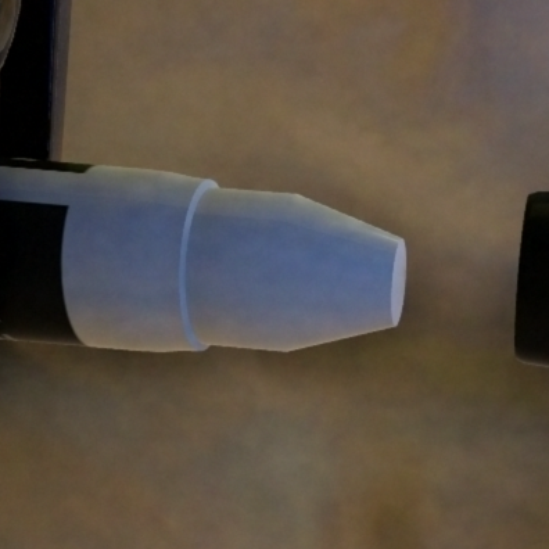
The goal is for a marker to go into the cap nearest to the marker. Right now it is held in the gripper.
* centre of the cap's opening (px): [523, 277]
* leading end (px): [398, 282]
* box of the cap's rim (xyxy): [514, 198, 530, 355]
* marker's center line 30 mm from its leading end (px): [82, 255]
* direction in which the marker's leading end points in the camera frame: [0.99, 0.10, -0.10]
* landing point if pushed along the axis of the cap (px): [518, 291]
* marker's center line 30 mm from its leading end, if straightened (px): [83, 259]
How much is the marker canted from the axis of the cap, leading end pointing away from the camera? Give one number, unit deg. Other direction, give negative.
0
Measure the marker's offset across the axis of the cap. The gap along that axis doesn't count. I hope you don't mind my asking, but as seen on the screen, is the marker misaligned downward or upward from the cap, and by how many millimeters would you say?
Downward, 1.3 mm
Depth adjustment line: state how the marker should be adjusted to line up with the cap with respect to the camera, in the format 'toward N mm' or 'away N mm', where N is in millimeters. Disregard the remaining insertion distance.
away 4.7 mm
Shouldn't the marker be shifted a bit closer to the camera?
No
